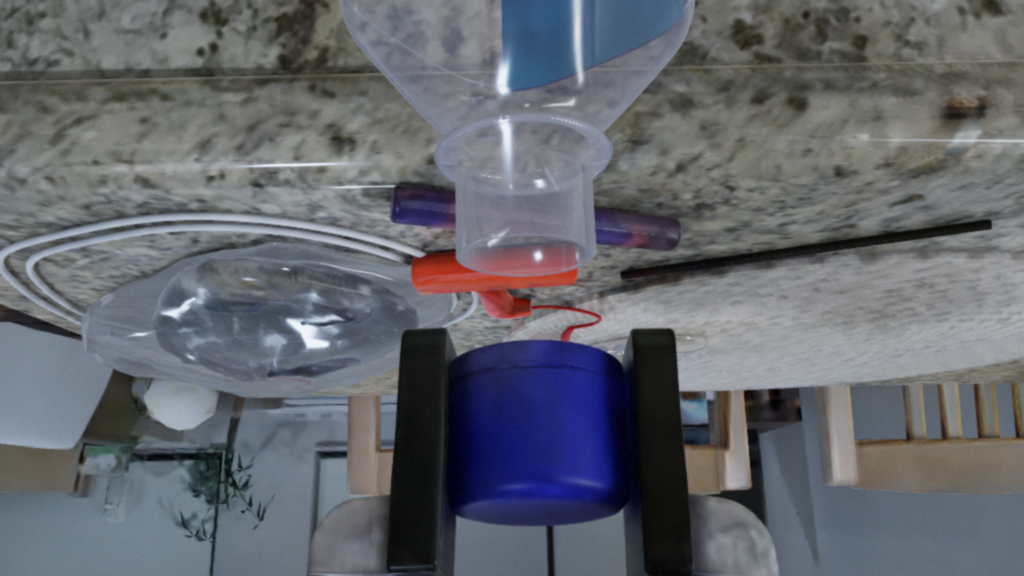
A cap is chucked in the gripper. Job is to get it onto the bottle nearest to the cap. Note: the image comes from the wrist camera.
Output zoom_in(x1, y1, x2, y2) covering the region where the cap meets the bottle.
zoom_in(360, 110, 800, 550)
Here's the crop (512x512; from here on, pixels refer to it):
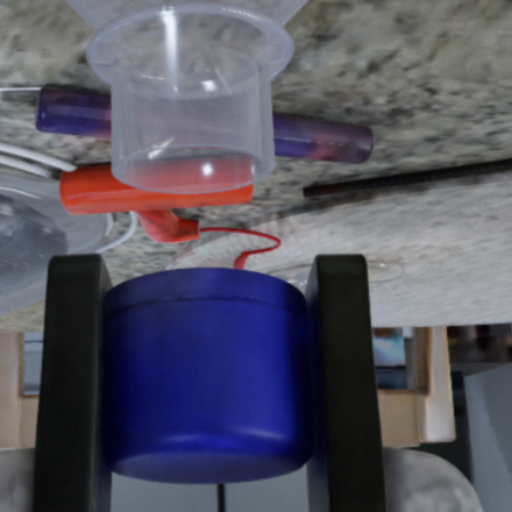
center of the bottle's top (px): x=193, y=170
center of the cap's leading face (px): x=202, y=306
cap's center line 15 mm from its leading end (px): x=204, y=407
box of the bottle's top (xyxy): [111, 141, 275, 194]
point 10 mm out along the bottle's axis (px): x=194, y=233
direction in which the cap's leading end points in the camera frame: [-0.01, -0.89, 0.45]
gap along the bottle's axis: 2.11 cm
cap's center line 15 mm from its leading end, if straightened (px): x=204, y=410
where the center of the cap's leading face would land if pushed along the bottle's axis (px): x=198, y=171
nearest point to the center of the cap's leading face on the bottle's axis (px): x=196, y=306
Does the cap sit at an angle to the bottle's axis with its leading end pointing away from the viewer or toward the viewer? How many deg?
away, 11°
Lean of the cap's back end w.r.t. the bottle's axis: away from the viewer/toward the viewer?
toward
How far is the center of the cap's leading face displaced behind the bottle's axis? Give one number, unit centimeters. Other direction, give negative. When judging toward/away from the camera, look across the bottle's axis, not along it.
+0.05
